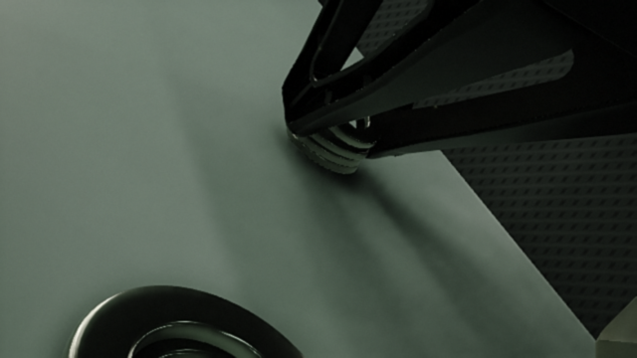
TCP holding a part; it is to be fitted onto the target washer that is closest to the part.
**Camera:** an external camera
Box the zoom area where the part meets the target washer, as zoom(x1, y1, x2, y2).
zoom(250, 60, 380, 190)
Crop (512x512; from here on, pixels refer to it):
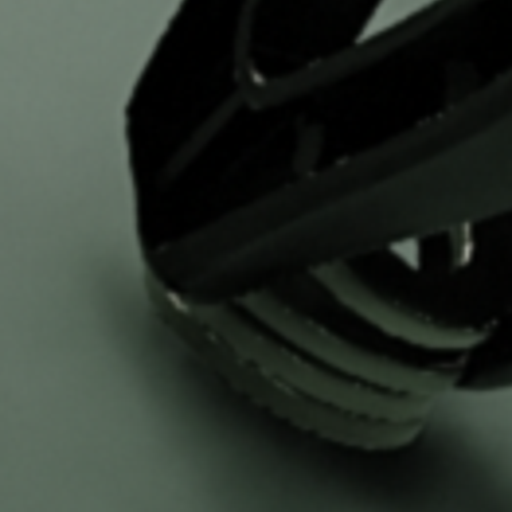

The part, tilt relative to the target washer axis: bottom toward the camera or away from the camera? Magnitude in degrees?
Away, 15.6 deg

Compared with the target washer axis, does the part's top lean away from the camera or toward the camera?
Toward

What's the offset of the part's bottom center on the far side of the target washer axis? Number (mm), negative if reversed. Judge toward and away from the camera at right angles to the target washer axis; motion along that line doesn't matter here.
-0.5

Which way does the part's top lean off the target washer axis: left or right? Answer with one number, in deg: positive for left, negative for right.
-12.3
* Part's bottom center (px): [380, 212]
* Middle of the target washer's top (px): [336, 268]
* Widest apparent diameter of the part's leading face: 328 px
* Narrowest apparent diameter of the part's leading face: 177 px
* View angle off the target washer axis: 70.7 deg
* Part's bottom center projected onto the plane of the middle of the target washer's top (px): [340, 274]
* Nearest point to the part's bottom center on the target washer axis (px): [376, 206]
